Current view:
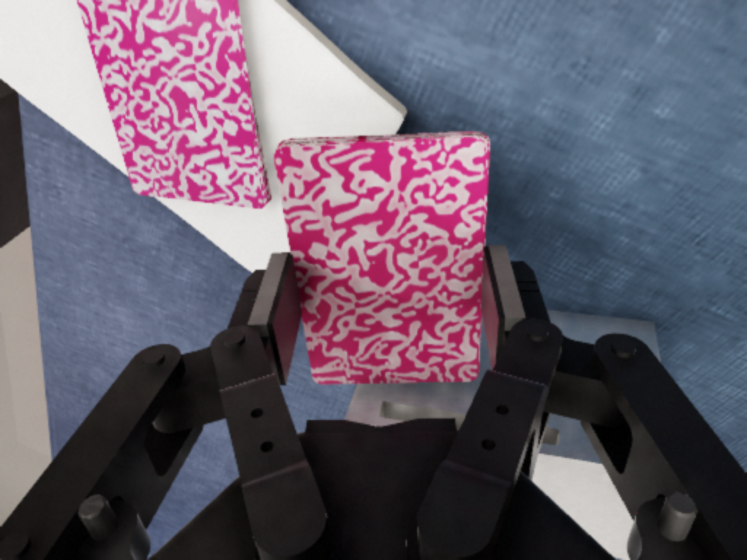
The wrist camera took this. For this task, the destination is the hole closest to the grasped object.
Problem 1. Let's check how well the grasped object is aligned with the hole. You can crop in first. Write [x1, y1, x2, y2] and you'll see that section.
[140, 60, 580, 500]
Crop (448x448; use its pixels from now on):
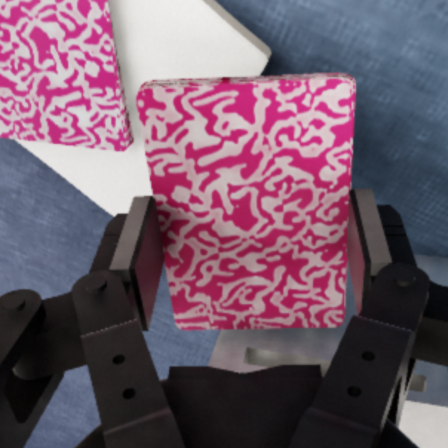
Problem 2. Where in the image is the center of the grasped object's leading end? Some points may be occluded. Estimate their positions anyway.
(259, 325)
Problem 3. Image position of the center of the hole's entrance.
(331, 369)
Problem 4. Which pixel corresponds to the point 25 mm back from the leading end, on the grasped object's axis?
(255, 268)
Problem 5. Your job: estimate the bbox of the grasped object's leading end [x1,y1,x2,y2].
[178, 319, 342, 331]
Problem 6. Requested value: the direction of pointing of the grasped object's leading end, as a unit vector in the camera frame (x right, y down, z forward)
[0.07, 0.83, 0.55]
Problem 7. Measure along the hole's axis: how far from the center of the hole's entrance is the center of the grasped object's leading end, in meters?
0.0070 m
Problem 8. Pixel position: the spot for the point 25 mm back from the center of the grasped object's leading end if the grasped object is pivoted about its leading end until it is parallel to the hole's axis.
(256, 271)
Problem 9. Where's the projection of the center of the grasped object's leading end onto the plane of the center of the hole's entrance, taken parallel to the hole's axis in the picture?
(260, 339)
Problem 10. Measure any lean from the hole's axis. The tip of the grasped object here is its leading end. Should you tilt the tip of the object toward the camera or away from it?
away
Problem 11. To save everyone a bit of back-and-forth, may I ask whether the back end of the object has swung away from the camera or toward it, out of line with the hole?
Away
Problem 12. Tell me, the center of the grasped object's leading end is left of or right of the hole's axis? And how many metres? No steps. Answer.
0.0243 m left
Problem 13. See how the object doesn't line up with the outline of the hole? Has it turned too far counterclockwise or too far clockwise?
counterclockwise
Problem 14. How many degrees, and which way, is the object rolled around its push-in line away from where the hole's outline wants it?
12° counterclockwise.
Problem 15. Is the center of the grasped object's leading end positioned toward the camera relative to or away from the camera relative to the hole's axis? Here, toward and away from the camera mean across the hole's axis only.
away
